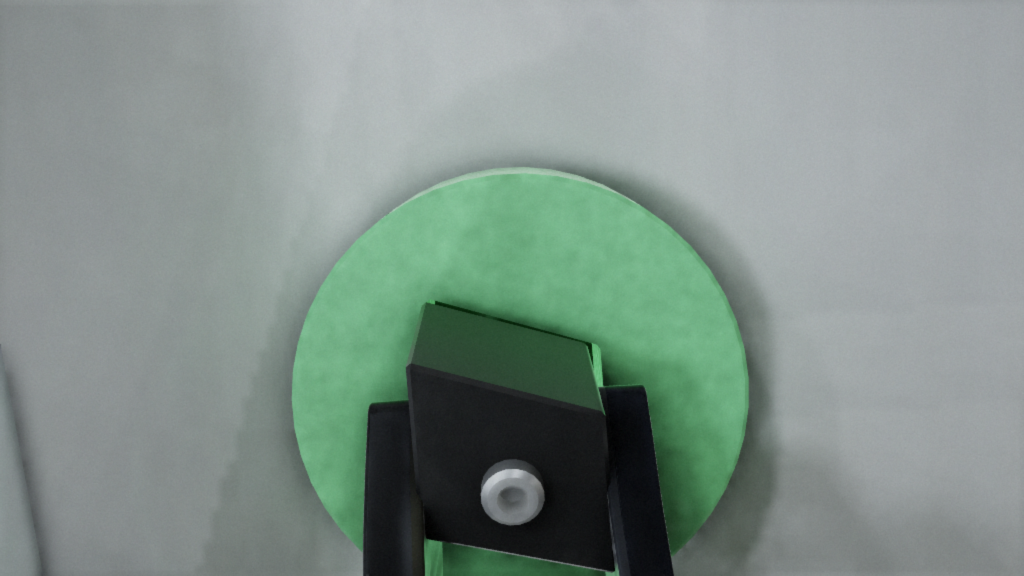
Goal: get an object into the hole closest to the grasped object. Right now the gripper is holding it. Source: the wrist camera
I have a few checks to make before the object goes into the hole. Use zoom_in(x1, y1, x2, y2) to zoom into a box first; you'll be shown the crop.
zoom_in(280, 116, 740, 576)
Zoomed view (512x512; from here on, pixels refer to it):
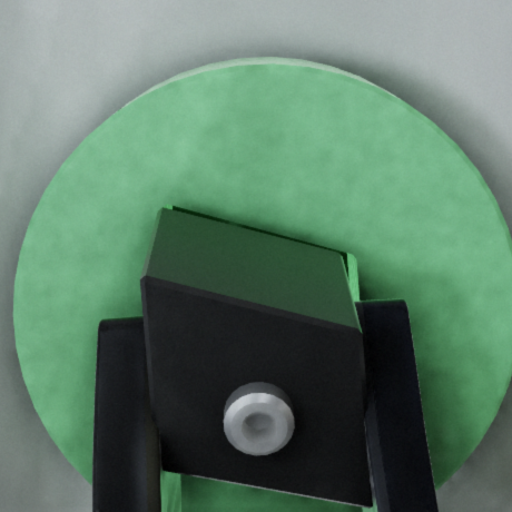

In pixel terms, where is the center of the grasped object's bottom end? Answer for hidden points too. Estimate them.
[259, 309]

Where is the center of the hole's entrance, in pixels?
[267, 321]

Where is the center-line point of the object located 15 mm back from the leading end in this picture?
[261, 359]

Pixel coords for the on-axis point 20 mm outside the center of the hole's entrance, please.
[270, 372]

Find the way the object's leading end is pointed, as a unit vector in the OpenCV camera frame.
[-0.01, -0.30, 0.95]

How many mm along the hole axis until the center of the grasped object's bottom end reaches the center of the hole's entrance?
2.6 mm

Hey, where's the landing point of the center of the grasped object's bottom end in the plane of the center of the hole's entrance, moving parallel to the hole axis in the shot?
[259, 303]

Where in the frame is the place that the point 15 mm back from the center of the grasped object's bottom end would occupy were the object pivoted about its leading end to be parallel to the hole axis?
[260, 345]

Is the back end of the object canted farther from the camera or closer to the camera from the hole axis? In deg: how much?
7 deg farther

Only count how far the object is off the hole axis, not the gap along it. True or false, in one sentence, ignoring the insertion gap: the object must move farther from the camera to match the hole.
True, it must move farther from the camera.

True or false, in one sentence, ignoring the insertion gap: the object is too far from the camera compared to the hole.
False, it is not too far from the camera.

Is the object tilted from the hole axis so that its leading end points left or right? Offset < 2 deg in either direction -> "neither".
neither
